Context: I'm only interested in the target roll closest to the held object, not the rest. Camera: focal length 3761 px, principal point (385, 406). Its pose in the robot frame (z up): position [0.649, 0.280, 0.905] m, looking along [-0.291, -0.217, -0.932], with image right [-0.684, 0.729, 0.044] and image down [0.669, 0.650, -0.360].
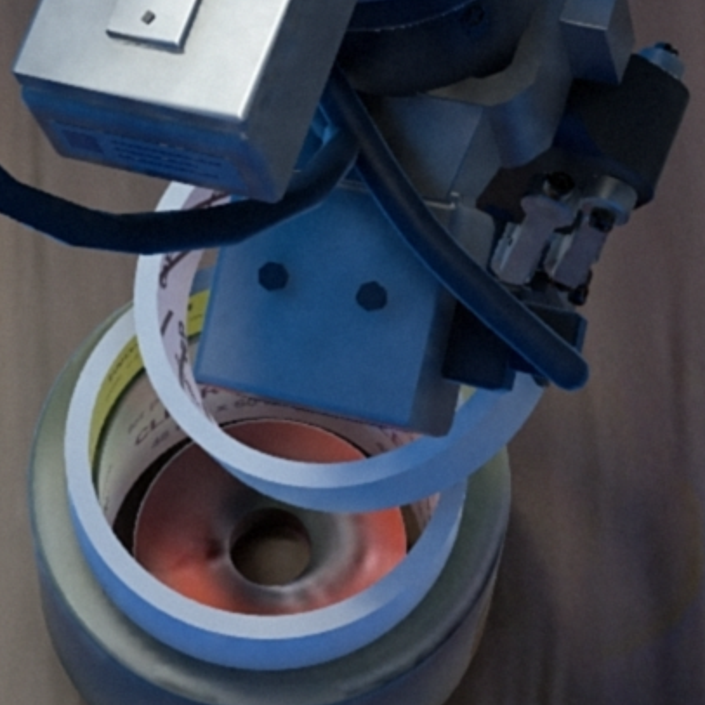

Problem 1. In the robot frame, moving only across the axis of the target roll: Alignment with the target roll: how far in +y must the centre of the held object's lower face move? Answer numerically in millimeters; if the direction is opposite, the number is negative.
+1.7
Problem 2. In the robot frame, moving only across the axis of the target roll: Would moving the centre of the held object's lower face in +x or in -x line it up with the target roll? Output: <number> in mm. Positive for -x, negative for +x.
-32.7
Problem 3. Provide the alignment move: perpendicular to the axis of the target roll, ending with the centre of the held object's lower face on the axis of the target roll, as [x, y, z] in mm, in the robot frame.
[32.7, 1.7, 0.0]
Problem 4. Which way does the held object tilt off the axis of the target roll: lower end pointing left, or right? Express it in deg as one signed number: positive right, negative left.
+16.9
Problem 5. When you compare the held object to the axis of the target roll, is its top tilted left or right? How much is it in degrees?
16.9° left
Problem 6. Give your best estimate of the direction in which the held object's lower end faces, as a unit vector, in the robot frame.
[-0.26, 0.17, -0.95]
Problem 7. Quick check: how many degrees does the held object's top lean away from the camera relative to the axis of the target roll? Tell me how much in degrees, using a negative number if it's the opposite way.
-5.5
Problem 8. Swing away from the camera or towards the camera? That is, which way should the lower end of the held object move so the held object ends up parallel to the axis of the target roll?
towards
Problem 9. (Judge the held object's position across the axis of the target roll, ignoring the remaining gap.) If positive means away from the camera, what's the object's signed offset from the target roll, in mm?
+26.3 mm
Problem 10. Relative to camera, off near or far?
Far
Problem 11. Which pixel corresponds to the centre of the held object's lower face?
(362, 310)
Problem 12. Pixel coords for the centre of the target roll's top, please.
(267, 445)
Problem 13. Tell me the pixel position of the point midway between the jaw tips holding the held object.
(537, 377)
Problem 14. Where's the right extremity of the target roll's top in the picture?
(471, 459)
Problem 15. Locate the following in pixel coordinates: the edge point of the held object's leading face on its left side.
(164, 314)
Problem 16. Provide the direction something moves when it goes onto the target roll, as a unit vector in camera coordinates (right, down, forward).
[-0.04, 0.36, 0.93]
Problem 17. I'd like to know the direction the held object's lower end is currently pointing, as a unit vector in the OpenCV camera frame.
[0.25, 0.28, 0.93]
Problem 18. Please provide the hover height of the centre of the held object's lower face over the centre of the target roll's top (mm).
22.2
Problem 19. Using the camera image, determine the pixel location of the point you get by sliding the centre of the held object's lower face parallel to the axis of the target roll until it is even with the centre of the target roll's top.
(358, 346)
